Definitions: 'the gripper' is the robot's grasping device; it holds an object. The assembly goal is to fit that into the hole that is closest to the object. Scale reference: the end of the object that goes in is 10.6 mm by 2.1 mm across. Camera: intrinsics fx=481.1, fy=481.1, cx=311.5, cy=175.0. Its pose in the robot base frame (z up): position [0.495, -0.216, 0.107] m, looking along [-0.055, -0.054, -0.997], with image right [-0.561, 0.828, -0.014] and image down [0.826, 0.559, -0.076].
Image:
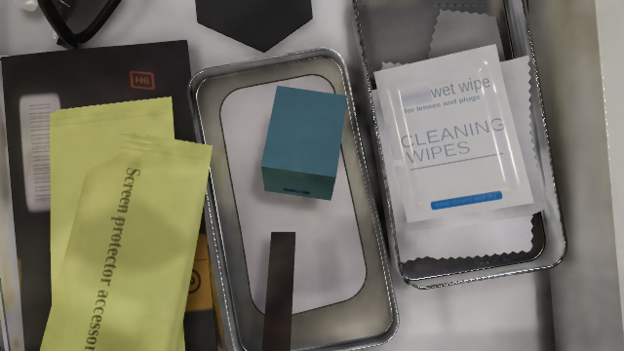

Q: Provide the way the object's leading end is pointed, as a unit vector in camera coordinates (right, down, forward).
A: [0.03, -0.91, 0.40]
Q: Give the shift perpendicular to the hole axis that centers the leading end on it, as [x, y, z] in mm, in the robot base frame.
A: [-3.0, 1.9, 5.4]
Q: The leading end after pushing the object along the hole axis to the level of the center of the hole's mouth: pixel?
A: x=289, y=195
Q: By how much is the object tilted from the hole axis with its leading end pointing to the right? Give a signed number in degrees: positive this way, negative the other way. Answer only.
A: -6
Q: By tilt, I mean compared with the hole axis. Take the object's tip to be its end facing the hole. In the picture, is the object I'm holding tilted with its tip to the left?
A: Yes
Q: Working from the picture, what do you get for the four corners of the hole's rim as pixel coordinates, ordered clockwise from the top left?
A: x=283, y=188, x=310, y=192, x=310, y=194, x=283, y=190
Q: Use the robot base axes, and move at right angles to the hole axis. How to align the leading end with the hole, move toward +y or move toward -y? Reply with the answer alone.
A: +y
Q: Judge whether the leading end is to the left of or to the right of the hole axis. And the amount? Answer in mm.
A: 2.7 mm left
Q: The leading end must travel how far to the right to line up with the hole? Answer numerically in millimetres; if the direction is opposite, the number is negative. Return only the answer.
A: 2.7
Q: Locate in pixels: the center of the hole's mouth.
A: x=296, y=191
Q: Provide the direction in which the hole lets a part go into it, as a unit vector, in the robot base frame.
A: [-0.85, -0.41, -0.33]
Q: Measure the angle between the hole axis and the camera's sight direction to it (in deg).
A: 69
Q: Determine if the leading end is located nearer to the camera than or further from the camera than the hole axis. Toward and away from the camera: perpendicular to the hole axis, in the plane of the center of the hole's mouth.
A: further
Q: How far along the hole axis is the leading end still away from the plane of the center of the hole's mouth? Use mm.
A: 17.0 mm
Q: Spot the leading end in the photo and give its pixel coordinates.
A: x=283, y=231
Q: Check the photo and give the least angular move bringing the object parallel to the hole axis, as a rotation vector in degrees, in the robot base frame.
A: [2, 1, -6]
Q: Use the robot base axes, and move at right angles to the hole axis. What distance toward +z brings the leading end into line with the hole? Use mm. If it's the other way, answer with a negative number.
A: 5.4
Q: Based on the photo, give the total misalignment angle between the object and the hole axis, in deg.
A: 6
